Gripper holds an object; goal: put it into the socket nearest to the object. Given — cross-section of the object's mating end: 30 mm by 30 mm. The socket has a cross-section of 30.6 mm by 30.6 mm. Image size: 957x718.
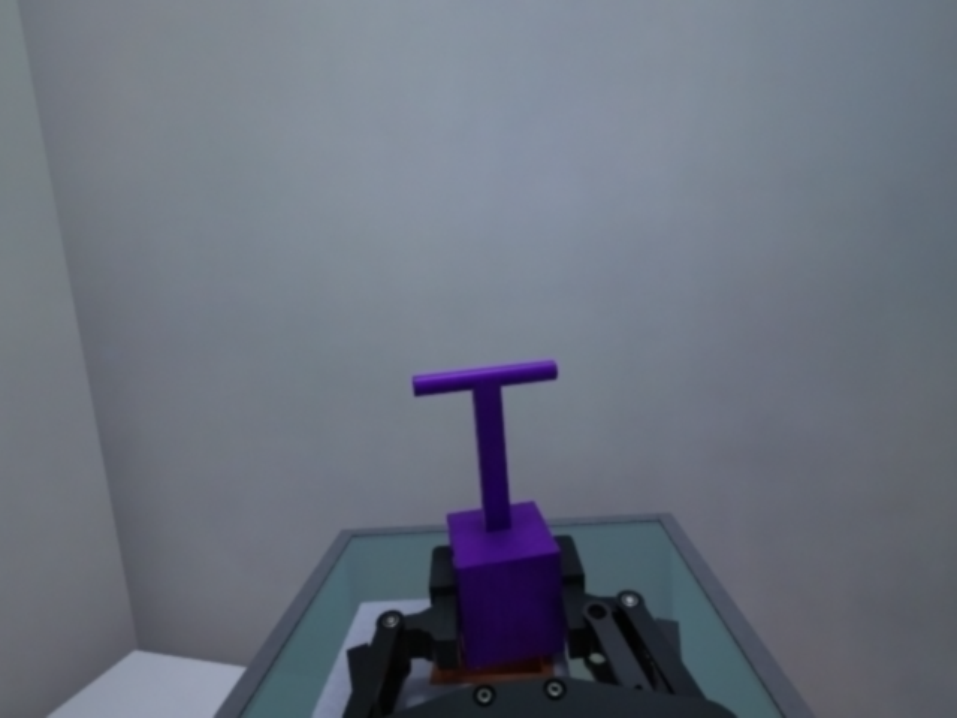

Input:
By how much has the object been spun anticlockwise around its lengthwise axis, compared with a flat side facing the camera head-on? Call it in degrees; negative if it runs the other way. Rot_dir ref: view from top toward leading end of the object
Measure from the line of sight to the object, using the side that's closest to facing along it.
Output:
8.1

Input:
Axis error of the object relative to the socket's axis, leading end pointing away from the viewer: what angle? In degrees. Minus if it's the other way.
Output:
5.4

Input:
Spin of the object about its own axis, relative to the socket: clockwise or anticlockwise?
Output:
Anticlockwise

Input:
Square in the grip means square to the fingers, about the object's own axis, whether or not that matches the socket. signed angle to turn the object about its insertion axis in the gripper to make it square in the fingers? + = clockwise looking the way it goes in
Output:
+6.7°

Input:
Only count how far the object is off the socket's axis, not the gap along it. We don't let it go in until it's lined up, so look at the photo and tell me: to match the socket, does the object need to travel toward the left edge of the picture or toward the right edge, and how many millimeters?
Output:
Toward the left edge, 5 mm

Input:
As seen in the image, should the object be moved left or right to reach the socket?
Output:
Left

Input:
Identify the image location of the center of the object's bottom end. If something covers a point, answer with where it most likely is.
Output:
(506, 625)

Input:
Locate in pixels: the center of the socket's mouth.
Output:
(492, 639)

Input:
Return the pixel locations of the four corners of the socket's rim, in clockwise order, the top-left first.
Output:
(450, 612), (536, 608), (544, 672), (440, 677)

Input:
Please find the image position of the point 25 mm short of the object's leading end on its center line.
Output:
(501, 556)

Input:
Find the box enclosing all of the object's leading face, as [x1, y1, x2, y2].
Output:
[455, 587, 565, 670]

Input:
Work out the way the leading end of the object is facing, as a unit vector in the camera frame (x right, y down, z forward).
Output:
[0.08, 0.97, 0.23]

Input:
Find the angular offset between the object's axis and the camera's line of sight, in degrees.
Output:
49.6 degrees

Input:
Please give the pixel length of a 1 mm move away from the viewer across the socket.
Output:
2.1

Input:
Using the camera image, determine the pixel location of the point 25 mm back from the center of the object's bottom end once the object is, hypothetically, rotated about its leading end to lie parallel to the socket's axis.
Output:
(500, 552)

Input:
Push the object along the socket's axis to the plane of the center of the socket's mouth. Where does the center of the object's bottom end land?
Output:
(507, 638)

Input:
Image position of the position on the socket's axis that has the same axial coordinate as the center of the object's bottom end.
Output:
(491, 626)
